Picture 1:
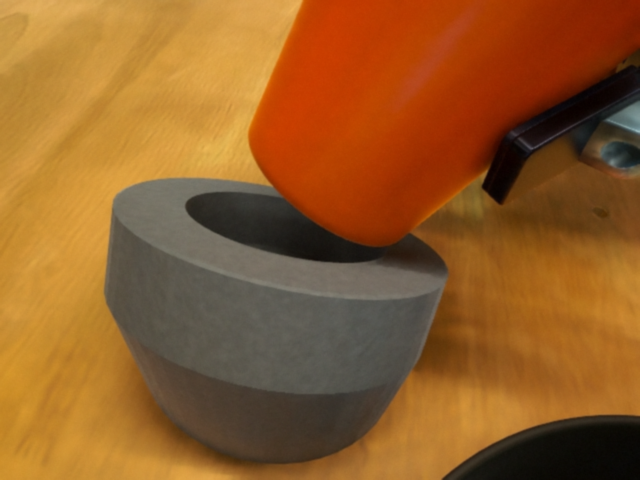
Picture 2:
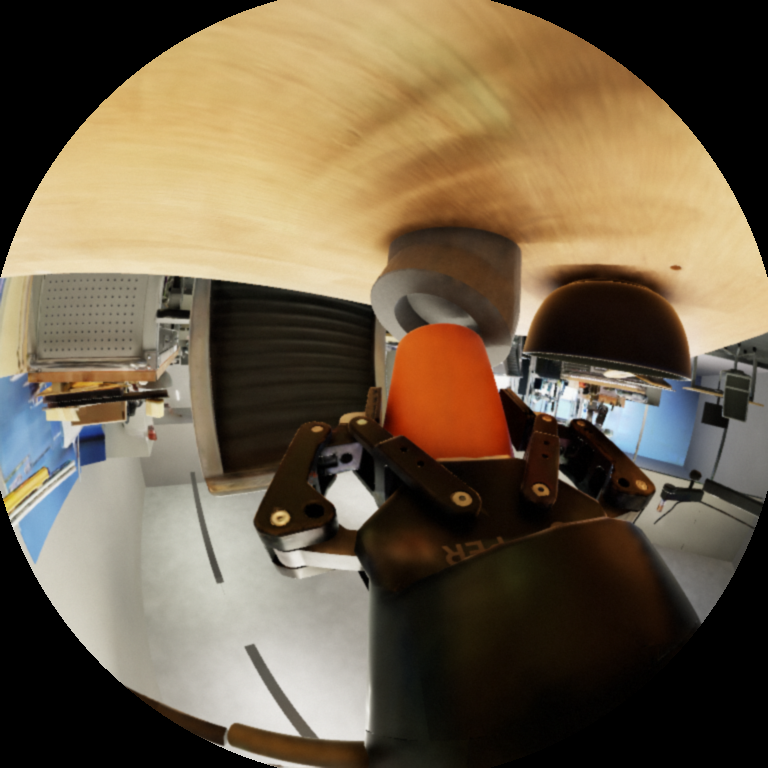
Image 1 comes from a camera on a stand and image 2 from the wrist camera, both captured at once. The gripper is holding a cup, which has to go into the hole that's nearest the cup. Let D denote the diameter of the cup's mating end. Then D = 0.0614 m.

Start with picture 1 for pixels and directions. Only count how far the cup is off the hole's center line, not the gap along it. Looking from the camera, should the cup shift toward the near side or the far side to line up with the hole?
Far side
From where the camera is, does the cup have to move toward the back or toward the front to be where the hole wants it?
back
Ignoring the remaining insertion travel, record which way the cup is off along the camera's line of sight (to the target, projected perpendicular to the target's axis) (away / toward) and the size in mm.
Toward, 2.8 mm
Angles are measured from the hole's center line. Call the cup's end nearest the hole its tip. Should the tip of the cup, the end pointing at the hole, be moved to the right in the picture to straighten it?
Yes
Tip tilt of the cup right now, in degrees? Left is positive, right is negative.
+22°
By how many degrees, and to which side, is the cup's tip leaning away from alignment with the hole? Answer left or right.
22 degrees, left
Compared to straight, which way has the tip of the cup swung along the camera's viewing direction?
Away from the camera
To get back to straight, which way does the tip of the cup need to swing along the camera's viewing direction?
Toward the camera
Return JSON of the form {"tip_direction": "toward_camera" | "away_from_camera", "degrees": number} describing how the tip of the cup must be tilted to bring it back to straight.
{"tip_direction": "toward_camera", "degrees": 14}
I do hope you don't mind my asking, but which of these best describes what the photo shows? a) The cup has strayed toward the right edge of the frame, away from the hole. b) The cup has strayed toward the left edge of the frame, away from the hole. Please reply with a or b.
a
